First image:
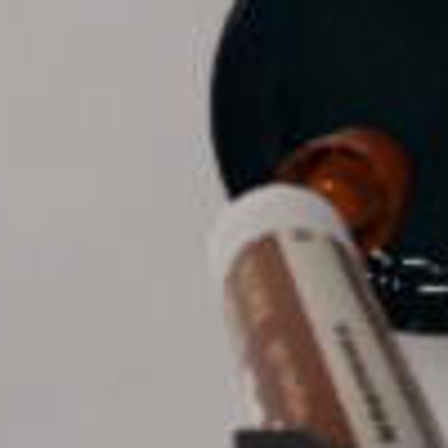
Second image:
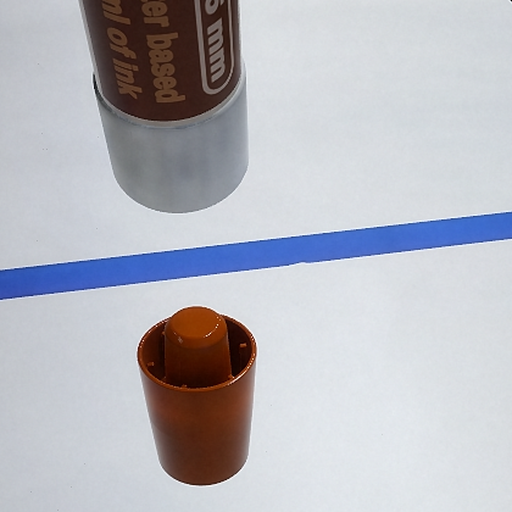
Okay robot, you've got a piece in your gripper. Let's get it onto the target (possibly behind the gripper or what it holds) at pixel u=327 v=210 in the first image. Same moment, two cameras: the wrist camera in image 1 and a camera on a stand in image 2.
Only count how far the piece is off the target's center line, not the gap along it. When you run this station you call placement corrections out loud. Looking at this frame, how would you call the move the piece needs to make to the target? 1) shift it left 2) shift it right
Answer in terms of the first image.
2

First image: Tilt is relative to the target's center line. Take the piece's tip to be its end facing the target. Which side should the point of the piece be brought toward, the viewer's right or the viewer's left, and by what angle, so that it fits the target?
The viewer's right, 18.1°

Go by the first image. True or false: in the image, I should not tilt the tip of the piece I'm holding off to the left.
True

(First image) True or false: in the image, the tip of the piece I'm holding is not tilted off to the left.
False

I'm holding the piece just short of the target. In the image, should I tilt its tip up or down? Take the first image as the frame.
Down
